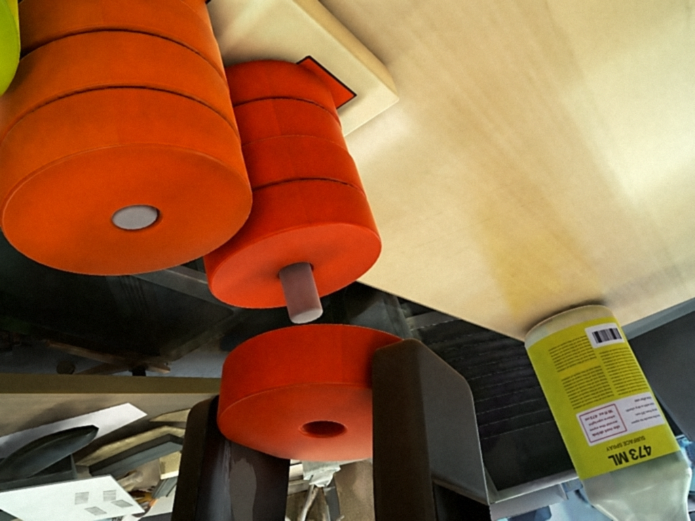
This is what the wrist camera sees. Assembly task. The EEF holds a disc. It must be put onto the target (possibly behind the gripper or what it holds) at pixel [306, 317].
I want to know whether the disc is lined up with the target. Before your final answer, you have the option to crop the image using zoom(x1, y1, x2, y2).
zoom(180, 161, 540, 521)
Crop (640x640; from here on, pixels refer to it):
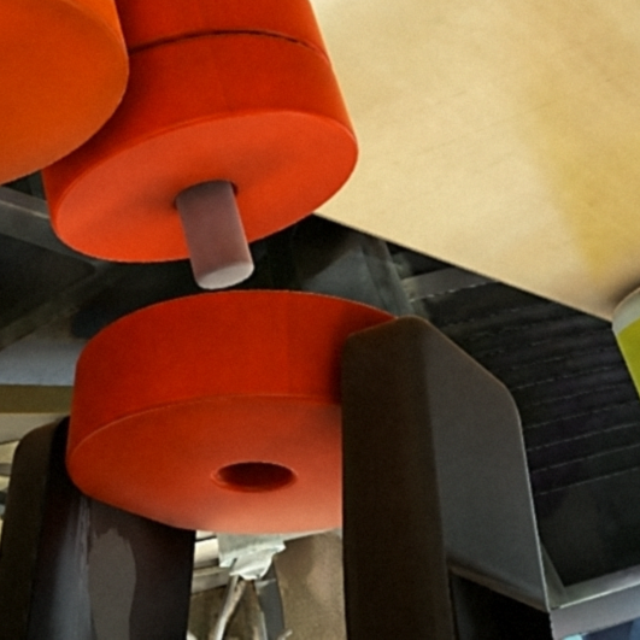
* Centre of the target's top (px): [225, 277]
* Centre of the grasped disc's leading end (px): [260, 377]
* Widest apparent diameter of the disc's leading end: 366 px
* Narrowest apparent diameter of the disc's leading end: 159 px
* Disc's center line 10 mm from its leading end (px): [259, 473]
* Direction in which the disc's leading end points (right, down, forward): [-0.01, -0.82, 0.58]
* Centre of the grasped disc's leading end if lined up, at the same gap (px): [257, 399]
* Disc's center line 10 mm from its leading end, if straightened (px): [286, 474]
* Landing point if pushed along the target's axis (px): [226, 248]
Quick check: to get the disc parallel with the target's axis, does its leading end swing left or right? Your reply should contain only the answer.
Left
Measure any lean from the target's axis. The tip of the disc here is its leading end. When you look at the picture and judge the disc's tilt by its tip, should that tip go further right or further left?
The tip should go further left.
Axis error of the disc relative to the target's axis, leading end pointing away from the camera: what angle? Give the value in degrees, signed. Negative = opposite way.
11
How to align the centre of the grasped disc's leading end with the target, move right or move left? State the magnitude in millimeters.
Left, 0.9 mm
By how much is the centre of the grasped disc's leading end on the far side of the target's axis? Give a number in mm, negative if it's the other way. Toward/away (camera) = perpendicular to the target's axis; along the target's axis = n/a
-8.6
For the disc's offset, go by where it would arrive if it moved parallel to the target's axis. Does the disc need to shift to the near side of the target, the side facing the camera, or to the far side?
far
